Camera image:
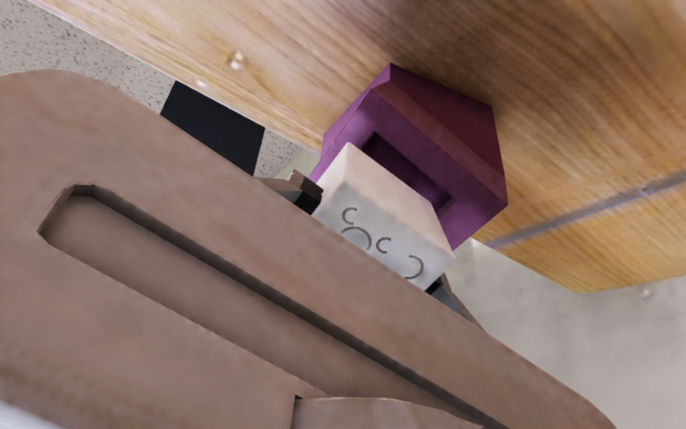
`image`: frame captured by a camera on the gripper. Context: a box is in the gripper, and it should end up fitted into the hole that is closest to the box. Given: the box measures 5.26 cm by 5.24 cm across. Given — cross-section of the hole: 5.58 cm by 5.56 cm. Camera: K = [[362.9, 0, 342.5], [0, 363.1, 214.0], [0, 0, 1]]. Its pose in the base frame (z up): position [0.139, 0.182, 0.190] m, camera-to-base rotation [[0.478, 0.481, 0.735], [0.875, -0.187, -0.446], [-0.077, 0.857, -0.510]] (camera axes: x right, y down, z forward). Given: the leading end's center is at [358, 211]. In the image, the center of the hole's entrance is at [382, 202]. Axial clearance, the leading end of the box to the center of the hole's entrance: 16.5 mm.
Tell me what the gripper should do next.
Tilt the box's tail end 18° to the left, pivoting on its leading end. Move the box 8.3 mm to the right. Then guide it straight in.
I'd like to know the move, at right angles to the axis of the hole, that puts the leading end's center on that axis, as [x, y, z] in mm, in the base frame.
[2.8, 7.6, 2.0]
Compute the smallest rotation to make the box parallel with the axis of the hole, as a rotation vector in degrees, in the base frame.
[14, -6, 10]
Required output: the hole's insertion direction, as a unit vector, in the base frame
[0.58, 0.00, -0.81]
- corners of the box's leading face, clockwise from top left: [348, 140], [431, 202], [367, 271], [288, 219]
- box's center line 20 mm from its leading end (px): [358, 229]
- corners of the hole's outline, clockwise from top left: [373, 129], [457, 201], [389, 263], [317, 202]
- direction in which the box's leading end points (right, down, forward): [0.04, -0.43, 0.90]
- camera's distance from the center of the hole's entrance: 19.9 cm
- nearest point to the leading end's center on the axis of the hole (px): [374, 214]
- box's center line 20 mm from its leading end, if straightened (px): [345, 228]
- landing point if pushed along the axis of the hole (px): [367, 199]
